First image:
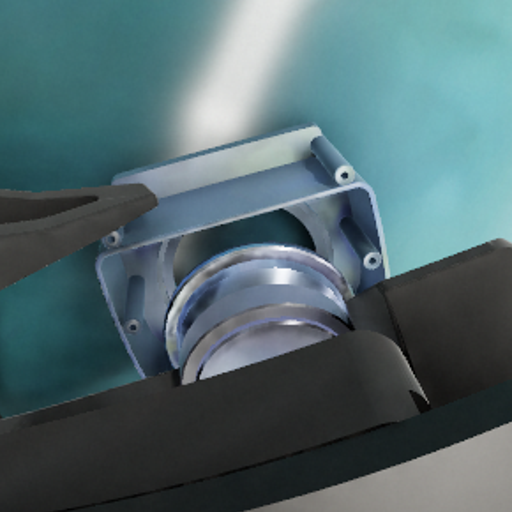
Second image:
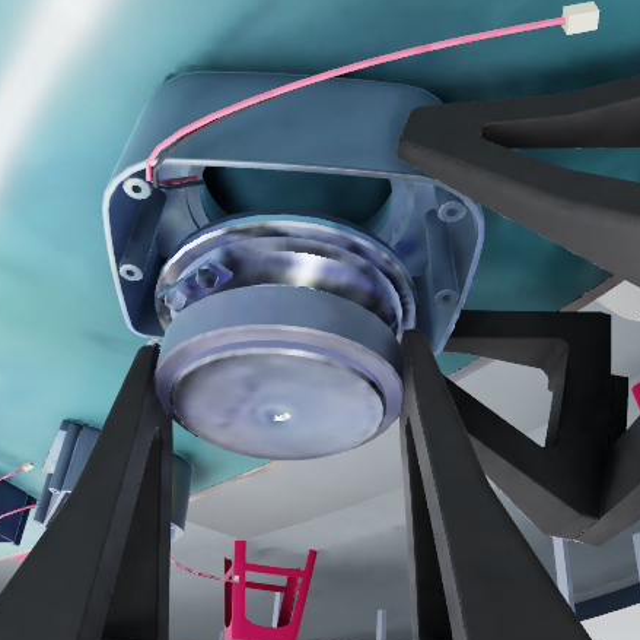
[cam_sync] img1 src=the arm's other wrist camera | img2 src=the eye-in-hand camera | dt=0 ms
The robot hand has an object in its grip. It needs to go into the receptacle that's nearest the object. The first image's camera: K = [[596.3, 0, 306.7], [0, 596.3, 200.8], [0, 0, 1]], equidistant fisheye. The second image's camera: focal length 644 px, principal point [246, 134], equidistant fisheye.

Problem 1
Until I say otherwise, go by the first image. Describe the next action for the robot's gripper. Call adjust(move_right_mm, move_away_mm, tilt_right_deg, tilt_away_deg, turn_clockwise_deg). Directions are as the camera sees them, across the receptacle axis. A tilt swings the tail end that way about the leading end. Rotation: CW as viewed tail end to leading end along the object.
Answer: adjust(0.1, -0.1, 0, -2, 0)
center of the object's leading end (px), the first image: [261, 326]
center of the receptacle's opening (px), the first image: [256, 309]
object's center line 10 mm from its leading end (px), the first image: [266, 348]
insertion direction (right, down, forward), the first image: [-0.21, -0.36, 0.91]
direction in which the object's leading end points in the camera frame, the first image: [-0.21, -0.39, 0.90]
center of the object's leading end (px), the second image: [286, 304]
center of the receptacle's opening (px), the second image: [289, 273]
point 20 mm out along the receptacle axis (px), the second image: [281, 350]
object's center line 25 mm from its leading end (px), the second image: [277, 409]
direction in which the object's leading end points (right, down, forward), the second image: [0.11, -0.56, 0.82]
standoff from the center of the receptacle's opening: 8.7 mm
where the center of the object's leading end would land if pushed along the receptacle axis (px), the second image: [289, 273]
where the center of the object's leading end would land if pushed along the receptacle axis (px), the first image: [256, 309]
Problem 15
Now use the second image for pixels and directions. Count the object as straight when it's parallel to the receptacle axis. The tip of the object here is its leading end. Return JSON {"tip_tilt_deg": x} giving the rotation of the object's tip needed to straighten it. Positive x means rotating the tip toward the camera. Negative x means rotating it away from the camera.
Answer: {"tip_tilt_deg": 2}
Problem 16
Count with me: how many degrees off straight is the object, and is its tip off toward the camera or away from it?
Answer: 2 degrees, away from the camera.
